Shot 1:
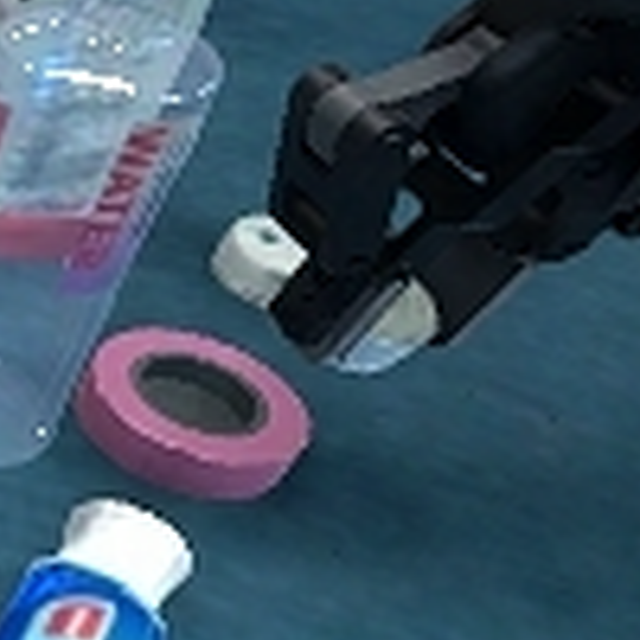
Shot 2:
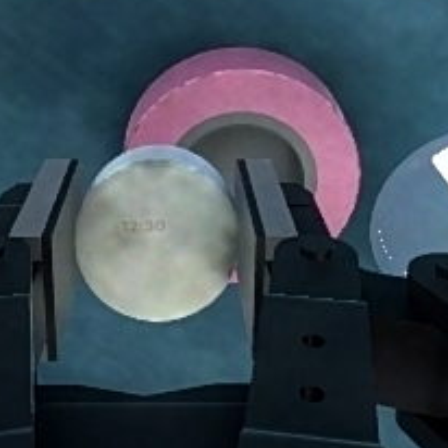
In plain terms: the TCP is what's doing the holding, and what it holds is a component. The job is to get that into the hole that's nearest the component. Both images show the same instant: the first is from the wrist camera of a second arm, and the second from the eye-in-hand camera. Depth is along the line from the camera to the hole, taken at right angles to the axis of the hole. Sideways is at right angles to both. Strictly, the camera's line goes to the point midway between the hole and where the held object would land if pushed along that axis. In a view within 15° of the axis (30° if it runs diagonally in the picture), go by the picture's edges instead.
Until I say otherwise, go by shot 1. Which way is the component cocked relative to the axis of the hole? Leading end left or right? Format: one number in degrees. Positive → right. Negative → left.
-13

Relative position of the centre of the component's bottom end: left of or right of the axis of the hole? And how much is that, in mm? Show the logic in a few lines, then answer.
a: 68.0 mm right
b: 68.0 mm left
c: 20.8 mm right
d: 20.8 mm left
Leading end at [336, 327], hole at [197, 392]
Gap along the axis ≈ 37.5 mm
Pushed straight in, it lands at [279, 409]
Its miss has a component of 78.6 px right
Scale that way ≈ 3.78 px/mm
Offset = 78.6 / 3.78 = 20.8 mm
Answer: c

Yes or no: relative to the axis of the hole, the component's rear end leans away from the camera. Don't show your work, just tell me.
No
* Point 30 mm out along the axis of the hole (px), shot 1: [238, 327]
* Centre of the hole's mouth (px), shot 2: [240, 182]
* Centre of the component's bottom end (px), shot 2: [159, 219]
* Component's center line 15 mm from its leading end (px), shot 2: [157, 239]
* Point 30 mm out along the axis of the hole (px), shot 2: [249, 246]
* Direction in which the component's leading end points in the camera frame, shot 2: [-0.01, -0.09, 1.00]
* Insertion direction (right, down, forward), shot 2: [-0.01, -0.36, 0.93]
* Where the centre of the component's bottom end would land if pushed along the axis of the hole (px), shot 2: [163, 142]
